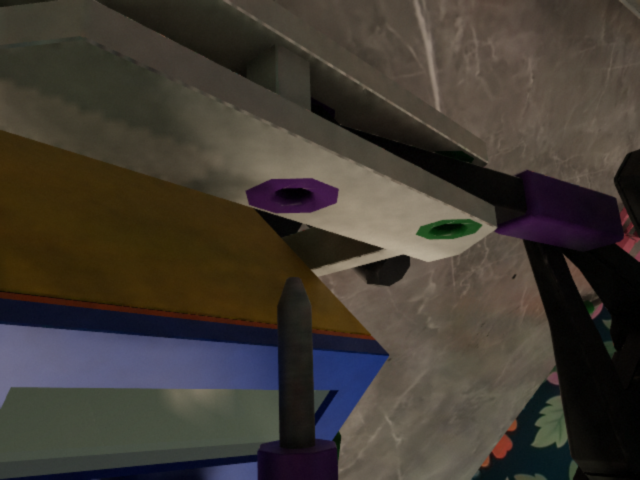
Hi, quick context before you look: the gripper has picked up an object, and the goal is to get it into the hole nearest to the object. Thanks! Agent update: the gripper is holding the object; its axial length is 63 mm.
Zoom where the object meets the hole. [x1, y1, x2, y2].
[100, 70, 480, 450]
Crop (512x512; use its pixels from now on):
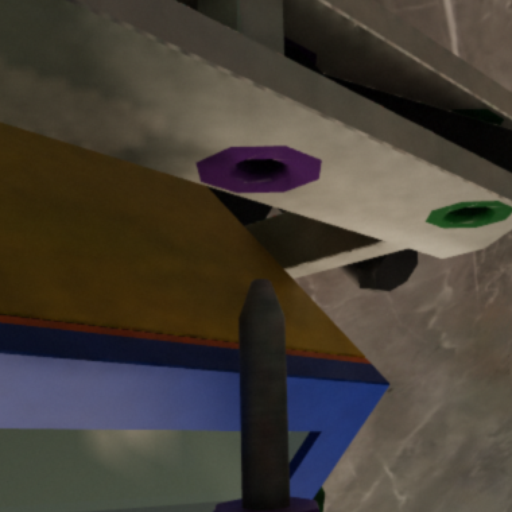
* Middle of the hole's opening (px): (259, 171)
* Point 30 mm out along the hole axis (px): (264, 390)
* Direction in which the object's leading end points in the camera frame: [-0.03, -0.98, 0.17]
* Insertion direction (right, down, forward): [-0.03, -0.95, 0.30]
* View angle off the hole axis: 67.8°
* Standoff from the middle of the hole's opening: 16.0 mm
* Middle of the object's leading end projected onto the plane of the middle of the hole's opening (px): (258, 166)
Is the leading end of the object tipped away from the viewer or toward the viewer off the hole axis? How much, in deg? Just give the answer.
Toward, 7.9°
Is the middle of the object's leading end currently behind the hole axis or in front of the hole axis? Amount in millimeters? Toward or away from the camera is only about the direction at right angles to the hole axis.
In front, 1.8 mm
